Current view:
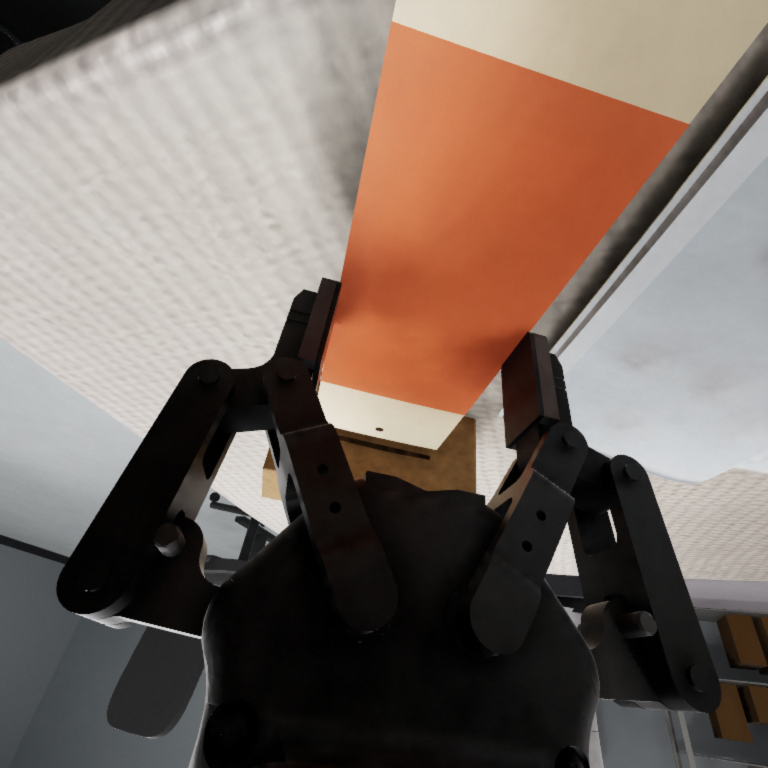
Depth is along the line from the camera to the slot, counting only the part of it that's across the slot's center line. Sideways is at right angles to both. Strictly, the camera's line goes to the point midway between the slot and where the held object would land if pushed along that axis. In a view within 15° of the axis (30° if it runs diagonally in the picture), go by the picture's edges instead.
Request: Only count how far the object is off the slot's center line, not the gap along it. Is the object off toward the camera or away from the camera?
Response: toward the camera
